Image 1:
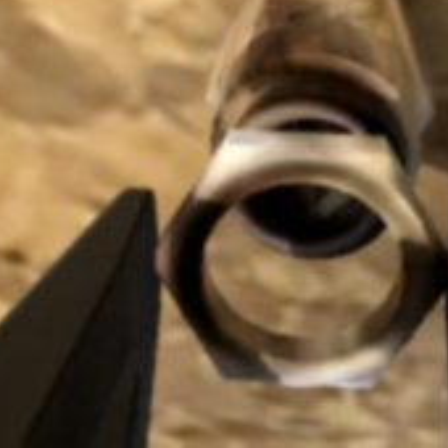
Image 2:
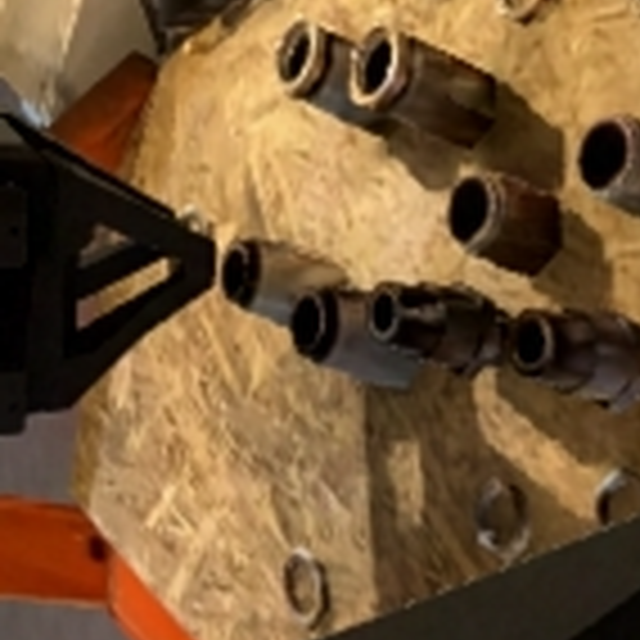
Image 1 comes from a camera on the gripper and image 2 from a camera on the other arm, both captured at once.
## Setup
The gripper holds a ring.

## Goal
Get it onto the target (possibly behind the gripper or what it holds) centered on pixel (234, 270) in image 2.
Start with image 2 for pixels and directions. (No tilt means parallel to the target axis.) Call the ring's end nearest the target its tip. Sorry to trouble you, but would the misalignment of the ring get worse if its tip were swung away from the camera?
Yes
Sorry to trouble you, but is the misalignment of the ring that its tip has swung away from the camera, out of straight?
Yes
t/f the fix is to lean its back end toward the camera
false
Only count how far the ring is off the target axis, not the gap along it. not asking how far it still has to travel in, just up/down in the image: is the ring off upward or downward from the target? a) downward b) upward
b
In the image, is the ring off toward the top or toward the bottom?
Top
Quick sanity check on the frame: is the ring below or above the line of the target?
Above
